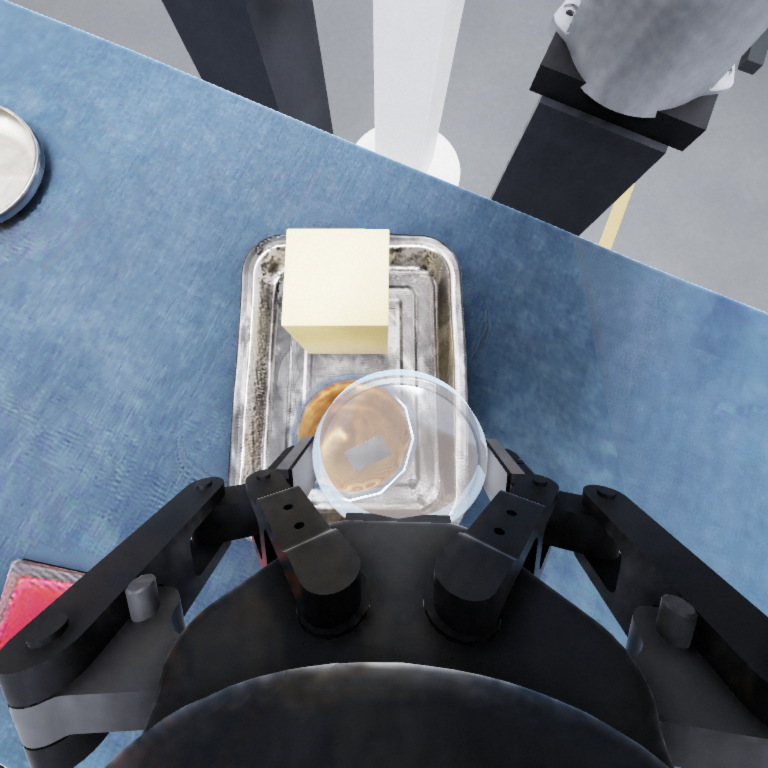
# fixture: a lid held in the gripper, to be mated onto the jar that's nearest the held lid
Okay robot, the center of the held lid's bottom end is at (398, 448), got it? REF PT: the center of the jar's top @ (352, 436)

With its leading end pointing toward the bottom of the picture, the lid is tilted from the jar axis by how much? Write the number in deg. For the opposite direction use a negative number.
-21
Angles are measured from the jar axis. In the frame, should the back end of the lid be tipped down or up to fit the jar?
up
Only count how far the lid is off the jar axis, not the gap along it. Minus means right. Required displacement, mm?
26.8 mm
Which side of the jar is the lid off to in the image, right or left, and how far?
Right, 26.8 mm
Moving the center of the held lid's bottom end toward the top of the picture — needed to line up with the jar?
yes
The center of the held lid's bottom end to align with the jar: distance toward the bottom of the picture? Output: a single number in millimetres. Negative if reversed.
-5.2
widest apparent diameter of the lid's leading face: 161 px
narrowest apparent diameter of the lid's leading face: 148 px
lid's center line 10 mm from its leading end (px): (398, 457)
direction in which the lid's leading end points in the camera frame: [0.06, -0.21, 0.97]
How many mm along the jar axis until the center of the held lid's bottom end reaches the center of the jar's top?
Hard to tell from nearly end-on: probably 19 to 38 mm. A look from the side would settle it.
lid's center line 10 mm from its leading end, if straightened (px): (400, 450)
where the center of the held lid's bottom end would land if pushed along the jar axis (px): (395, 445)
